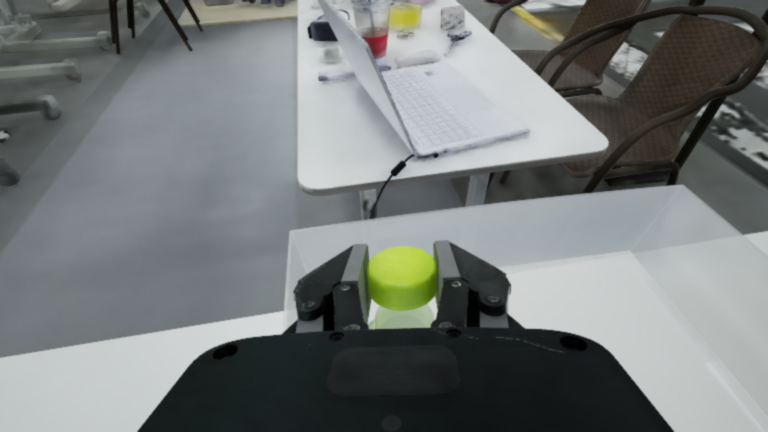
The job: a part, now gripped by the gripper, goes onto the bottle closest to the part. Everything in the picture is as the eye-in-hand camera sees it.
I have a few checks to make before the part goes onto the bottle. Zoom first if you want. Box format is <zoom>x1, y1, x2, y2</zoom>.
<zoom>340, 250, 500, 410</zoom>
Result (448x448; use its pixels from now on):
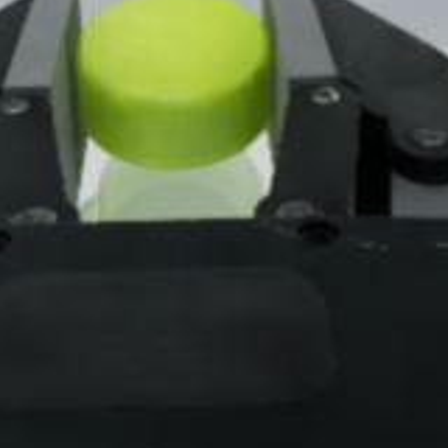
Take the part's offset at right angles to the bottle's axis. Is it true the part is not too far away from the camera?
No
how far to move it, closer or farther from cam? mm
closer, 11.2 mm
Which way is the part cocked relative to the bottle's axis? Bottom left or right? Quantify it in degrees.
4° right
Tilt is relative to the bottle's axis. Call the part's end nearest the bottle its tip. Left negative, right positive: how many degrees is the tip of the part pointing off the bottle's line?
4°
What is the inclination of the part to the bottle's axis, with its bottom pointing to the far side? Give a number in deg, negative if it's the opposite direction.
-15
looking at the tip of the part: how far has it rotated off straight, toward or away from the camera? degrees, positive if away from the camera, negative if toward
-15°
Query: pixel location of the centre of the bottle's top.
(181, 193)
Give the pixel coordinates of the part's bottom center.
(175, 103)
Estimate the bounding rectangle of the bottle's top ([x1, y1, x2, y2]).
[99, 122, 264, 272]
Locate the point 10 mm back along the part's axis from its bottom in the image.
(172, 50)
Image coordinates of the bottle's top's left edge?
(96, 190)
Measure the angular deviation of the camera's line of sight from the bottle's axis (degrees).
31
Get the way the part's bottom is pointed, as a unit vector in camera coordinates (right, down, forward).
[0.07, 0.88, 0.47]
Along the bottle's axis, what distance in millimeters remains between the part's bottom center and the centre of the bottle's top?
7.6 mm
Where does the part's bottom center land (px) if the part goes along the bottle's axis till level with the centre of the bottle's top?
(174, 131)
